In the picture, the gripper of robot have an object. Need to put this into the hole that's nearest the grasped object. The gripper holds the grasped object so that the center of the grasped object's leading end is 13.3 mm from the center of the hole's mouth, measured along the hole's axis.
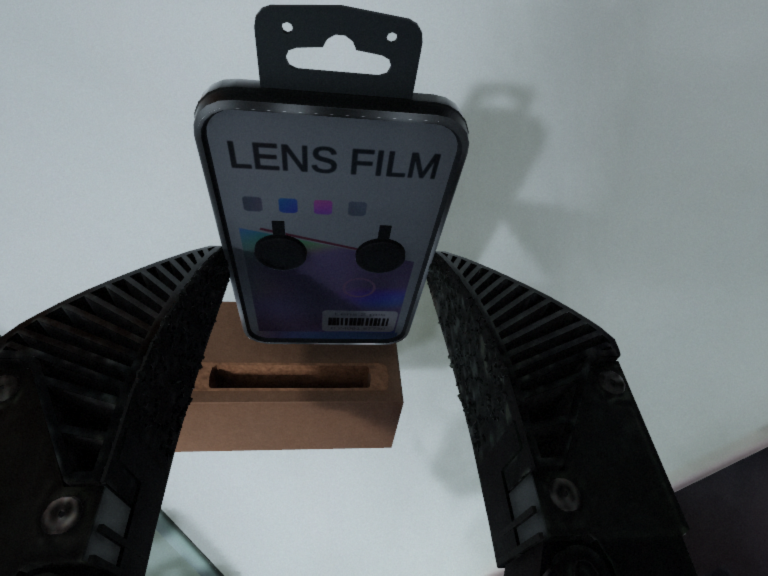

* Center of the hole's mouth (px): [292, 376]
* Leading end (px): [327, 335]
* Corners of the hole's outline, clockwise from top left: [211, 365], [370, 365], [371, 387], [206, 388]
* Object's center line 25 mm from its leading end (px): [329, 295]
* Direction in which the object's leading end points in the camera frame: [-0.12, 0.57, 0.81]
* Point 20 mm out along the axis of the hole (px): [290, 341]
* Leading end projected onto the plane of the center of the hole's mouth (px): [326, 358]
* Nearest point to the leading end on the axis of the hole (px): [291, 353]
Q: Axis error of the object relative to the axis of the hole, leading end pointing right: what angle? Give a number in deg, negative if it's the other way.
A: 1
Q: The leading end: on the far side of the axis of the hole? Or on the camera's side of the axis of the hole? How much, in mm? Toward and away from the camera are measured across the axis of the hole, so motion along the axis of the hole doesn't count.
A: 8 mm to the far side
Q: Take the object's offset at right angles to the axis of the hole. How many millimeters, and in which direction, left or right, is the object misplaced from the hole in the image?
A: 12 mm, right
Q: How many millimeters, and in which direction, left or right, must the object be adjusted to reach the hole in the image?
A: 12 mm, left
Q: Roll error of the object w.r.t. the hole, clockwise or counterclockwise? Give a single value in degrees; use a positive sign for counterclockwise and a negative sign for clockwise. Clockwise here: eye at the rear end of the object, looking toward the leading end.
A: 0
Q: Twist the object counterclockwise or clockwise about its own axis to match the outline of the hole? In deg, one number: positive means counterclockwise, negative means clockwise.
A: 0
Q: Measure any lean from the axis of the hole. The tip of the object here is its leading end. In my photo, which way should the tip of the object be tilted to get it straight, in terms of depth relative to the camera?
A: Toward the camera
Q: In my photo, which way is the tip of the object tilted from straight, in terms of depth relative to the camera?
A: Away from the camera
